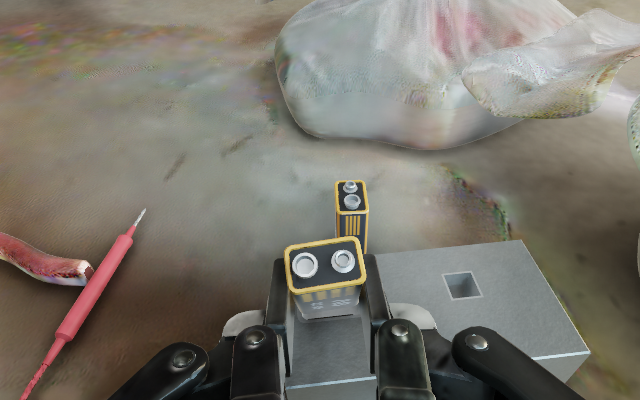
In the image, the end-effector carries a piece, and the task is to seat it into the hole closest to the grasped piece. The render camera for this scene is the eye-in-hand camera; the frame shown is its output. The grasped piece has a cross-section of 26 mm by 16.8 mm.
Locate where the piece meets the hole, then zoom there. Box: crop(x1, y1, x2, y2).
crop(230, 120, 460, 350)
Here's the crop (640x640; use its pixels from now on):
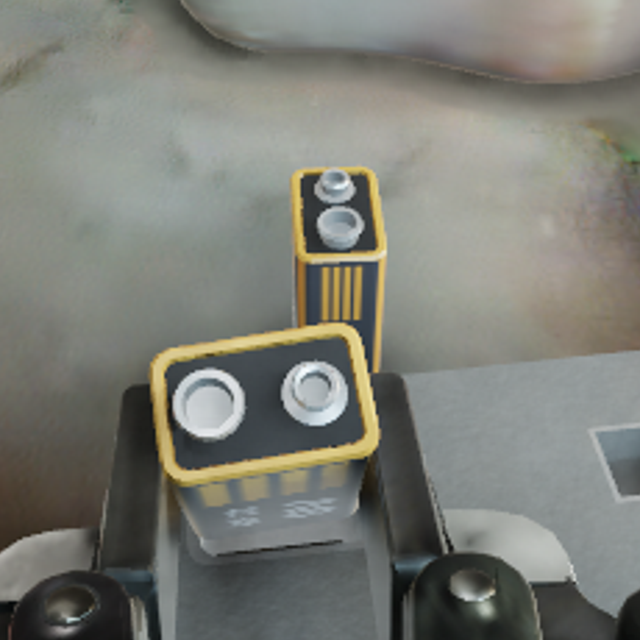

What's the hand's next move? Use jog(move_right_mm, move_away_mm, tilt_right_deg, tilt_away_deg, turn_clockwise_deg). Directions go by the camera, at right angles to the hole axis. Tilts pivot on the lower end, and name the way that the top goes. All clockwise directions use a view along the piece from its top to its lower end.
jog(1.8, 0.1, 0, 23, 2)

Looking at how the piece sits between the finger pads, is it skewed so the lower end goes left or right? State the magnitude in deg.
1 degree right

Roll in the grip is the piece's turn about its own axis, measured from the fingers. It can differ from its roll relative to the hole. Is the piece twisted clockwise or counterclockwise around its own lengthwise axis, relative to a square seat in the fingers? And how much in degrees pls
7 degrees counterclockwise

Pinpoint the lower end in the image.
(269, 474)

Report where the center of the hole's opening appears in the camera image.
(282, 499)

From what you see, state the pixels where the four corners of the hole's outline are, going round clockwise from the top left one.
(193, 461), (356, 444), (376, 539), (201, 558)

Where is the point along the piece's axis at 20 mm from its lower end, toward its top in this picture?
(267, 446)

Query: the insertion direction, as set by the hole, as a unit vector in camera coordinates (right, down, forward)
[0.04, 0.73, 0.68]

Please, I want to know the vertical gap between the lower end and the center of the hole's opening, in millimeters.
7.0

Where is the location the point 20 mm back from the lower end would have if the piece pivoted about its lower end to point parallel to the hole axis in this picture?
(266, 393)

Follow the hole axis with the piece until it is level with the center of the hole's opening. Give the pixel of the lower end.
(270, 500)

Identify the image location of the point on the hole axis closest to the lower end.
(281, 473)

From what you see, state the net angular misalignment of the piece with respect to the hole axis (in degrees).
23
